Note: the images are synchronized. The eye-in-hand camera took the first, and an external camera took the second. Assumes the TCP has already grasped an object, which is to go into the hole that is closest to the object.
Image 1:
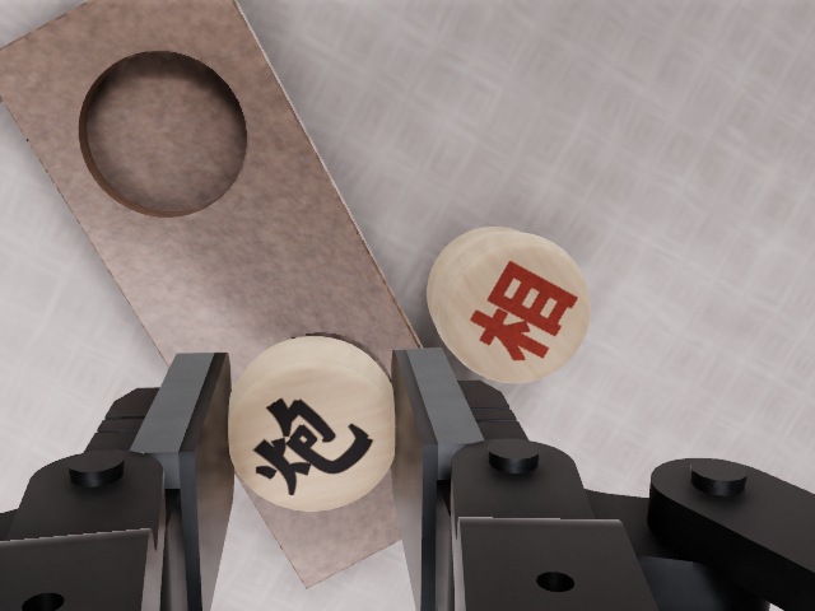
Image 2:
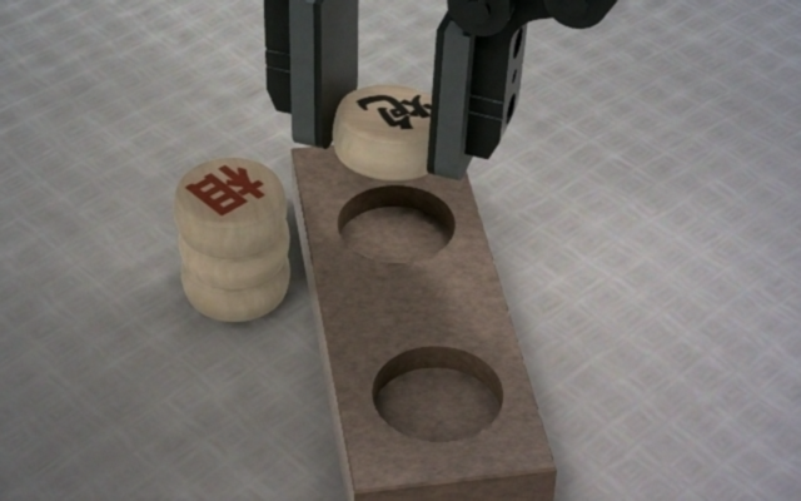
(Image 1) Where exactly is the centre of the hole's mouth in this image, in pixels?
(320, 405)
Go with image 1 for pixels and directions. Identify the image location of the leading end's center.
(313, 405)
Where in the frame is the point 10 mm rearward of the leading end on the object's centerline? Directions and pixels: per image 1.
(313, 440)
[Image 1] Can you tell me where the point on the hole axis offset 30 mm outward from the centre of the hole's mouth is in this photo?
(324, 475)
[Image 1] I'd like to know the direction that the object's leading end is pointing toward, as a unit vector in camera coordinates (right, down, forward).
[-0.09, -0.38, 0.92]
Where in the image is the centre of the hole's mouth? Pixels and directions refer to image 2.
(396, 223)
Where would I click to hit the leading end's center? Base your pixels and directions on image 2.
(389, 153)
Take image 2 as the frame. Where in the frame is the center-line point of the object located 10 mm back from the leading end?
(392, 112)
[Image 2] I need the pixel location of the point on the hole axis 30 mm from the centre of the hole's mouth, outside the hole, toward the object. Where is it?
(398, 117)
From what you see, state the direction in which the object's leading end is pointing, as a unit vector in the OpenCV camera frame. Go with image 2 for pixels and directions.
[-0.07, 0.82, 0.56]
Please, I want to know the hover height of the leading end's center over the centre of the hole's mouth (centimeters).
2.81 cm
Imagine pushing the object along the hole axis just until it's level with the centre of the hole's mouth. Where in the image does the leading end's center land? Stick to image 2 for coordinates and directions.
(387, 252)
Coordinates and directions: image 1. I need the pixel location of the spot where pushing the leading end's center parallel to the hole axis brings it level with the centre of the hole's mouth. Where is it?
(311, 350)
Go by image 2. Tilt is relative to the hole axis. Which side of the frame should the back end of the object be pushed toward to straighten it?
Left
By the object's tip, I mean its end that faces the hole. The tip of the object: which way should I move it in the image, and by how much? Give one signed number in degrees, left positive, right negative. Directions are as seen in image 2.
-3.1°
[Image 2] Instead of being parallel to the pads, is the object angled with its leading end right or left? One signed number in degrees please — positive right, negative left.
0.1
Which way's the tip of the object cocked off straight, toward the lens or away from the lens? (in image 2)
Toward
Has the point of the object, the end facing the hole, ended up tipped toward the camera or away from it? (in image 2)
Toward the camera
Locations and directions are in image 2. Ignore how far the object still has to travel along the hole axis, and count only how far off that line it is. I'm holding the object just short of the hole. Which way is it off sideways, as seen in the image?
Left.
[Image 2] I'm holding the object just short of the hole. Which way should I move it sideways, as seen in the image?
Right.
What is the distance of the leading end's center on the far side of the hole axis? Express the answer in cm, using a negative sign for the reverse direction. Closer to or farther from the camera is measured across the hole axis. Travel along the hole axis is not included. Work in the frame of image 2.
-1.01
